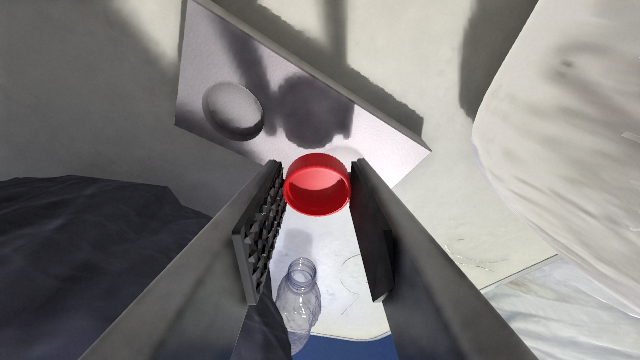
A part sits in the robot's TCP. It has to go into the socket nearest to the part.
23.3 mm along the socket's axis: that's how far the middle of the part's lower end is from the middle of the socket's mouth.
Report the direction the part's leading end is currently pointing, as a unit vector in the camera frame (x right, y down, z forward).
[0.01, -0.62, 0.79]

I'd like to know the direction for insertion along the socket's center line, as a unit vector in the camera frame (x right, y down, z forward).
[0.03, -0.62, 0.78]

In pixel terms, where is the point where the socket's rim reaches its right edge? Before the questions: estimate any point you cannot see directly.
(365, 166)

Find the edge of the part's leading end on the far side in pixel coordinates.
(319, 200)

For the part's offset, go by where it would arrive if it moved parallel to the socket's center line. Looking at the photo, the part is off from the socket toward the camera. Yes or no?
Yes

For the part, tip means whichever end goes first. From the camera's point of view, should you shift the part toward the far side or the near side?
The far side

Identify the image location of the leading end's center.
(317, 178)

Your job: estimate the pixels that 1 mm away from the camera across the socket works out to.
1.3

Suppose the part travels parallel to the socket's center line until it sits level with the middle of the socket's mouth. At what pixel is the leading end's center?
(318, 153)

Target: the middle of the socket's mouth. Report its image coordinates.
(339, 167)

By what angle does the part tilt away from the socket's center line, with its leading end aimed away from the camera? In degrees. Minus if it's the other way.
0

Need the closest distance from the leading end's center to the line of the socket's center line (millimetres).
15.7 mm
